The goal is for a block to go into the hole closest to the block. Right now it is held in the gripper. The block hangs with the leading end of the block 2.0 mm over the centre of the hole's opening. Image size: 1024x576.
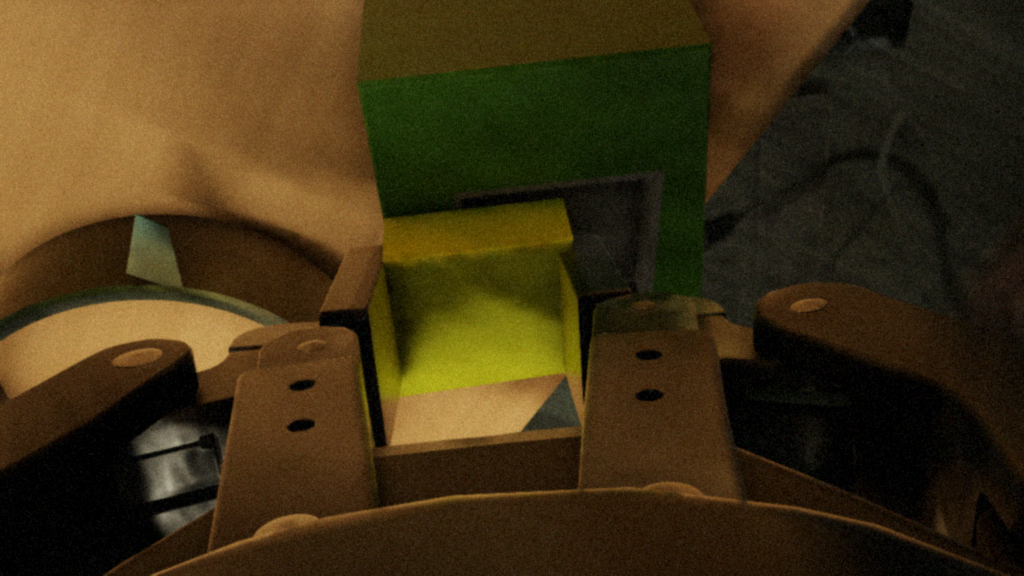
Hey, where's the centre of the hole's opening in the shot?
(557, 260)
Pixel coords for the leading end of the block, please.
(476, 274)
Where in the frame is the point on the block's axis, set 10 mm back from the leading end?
(478, 307)
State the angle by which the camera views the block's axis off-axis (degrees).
32 degrees
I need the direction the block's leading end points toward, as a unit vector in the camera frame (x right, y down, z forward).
[-0.08, -0.54, 0.84]
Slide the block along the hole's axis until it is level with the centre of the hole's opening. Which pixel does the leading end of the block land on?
(475, 267)
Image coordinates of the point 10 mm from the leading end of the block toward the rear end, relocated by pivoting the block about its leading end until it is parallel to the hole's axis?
(479, 311)
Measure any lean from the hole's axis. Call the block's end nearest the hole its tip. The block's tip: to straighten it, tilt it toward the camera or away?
Toward, by 5°.
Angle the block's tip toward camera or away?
toward
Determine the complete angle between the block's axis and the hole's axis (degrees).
5 degrees
